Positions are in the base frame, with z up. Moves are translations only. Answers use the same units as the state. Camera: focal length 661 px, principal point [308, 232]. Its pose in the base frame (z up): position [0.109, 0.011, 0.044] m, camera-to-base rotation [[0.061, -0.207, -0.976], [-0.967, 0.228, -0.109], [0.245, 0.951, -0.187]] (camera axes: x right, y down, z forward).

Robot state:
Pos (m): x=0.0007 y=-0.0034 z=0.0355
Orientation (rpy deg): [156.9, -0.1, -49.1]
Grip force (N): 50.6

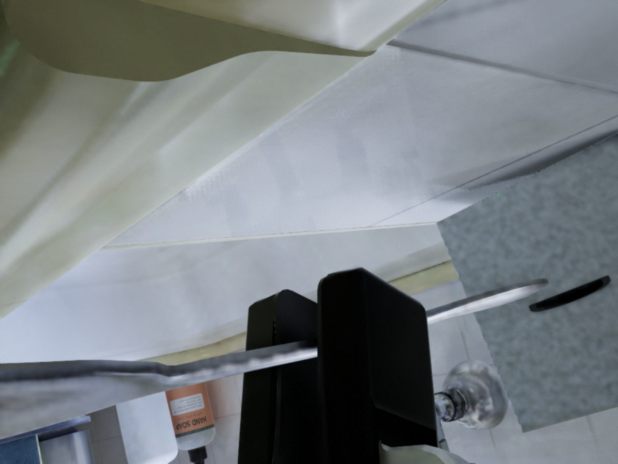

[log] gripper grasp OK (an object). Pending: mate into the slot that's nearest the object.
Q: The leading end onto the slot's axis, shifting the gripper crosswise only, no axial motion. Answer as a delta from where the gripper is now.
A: x=0.0017 y=-0.0020 z=0.0037

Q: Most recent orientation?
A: [156.9, -0.1, -49.1]
